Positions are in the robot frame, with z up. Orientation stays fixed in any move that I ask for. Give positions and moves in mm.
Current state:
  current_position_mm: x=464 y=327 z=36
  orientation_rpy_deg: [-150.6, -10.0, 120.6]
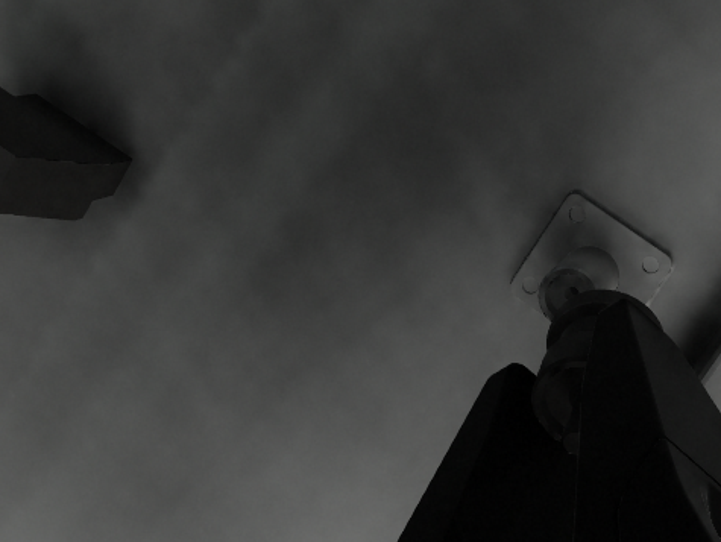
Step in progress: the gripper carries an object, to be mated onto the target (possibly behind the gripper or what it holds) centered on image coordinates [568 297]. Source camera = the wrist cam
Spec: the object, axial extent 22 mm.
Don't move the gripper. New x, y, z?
x=464 y=327 z=36
